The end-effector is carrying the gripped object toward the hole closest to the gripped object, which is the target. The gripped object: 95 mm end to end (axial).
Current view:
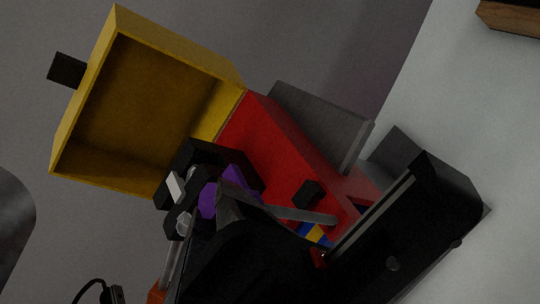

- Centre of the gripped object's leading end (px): (337, 221)
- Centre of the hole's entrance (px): (329, 223)
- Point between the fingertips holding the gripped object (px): (219, 190)
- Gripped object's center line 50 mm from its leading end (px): (279, 211)
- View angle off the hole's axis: 38.7 degrees
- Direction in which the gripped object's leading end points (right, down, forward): [0.71, 0.21, 0.68]
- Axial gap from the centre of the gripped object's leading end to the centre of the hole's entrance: 1.3 mm
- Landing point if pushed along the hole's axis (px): (338, 221)
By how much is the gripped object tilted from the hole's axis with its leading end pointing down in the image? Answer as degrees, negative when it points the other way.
0.5
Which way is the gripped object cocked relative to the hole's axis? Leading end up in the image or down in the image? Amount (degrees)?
Down, 0.5 degrees
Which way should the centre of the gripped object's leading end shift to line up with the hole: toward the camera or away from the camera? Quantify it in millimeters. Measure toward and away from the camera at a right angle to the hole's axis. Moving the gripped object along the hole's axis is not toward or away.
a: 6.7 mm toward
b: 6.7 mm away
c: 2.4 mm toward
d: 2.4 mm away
b
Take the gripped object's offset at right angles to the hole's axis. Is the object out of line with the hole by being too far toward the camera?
Yes
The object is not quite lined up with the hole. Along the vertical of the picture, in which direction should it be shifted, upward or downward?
Downward
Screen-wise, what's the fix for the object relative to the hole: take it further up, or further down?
Take it further down on the screen.
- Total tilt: 1.4 degrees
